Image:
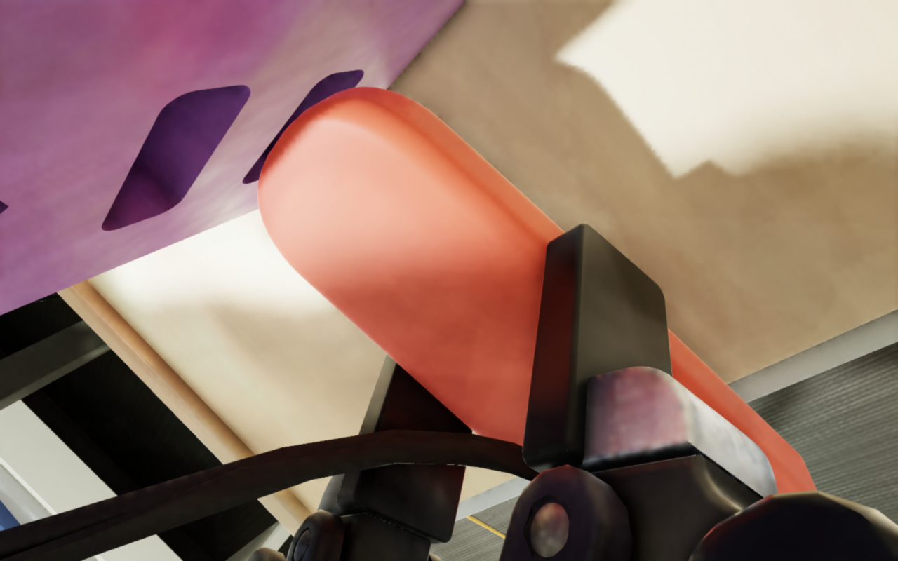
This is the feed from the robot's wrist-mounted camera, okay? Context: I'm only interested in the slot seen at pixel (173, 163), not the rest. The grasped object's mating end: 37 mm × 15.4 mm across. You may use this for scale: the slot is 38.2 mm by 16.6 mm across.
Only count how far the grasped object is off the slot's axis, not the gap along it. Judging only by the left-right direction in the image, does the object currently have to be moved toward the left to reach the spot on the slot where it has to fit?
Yes
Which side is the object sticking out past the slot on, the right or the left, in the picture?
right
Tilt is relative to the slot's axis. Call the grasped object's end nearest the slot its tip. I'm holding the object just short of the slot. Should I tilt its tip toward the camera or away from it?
Away from the camera.
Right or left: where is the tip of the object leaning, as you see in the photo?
left
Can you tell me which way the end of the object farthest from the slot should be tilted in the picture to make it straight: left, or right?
Left
